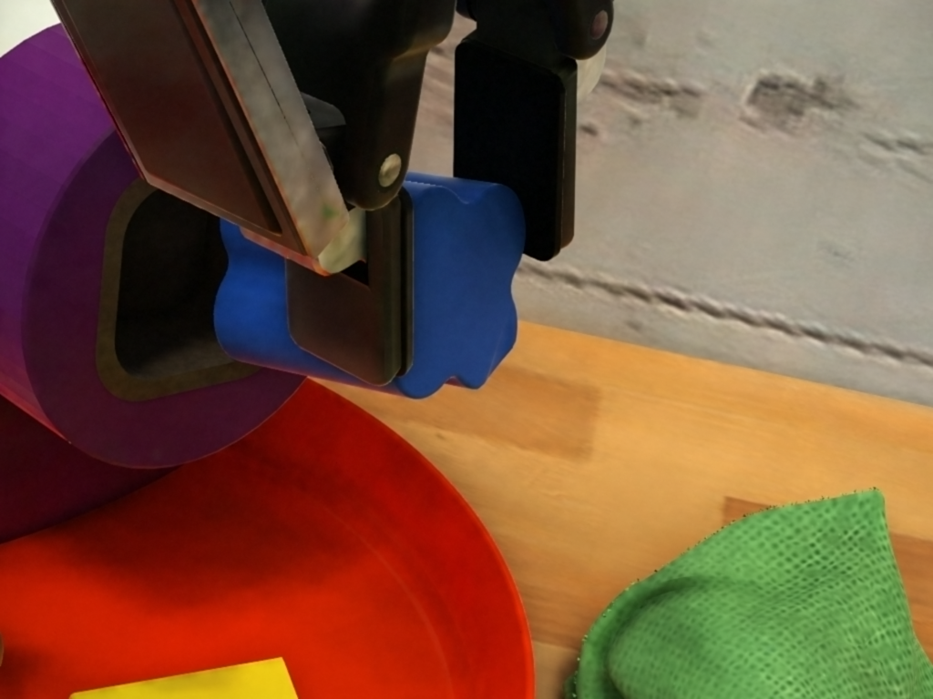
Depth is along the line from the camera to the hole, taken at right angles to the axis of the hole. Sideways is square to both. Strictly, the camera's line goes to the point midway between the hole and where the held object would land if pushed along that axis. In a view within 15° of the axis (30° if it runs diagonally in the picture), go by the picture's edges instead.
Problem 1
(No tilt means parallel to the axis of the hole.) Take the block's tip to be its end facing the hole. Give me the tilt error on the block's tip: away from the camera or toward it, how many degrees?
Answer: Toward the camera, 3°
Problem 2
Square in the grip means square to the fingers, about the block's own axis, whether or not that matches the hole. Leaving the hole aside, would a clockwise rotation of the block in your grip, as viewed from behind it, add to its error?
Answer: Yes
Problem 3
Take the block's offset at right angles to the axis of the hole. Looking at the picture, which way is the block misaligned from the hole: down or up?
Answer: Up
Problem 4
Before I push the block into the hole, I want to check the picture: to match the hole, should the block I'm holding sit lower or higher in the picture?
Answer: lower
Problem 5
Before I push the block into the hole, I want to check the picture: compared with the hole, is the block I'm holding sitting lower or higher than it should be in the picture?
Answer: higher
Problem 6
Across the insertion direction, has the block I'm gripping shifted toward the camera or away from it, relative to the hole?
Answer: It has shifted away from the camera.
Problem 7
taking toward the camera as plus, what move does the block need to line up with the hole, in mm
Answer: +9.1 mm
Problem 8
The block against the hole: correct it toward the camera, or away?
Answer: toward the camera
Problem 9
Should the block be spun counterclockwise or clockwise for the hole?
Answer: Counterclockwise
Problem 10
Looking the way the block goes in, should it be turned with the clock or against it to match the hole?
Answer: Against it
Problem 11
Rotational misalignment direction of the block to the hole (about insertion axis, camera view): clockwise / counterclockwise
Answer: clockwise
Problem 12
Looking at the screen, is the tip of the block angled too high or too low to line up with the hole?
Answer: Too low
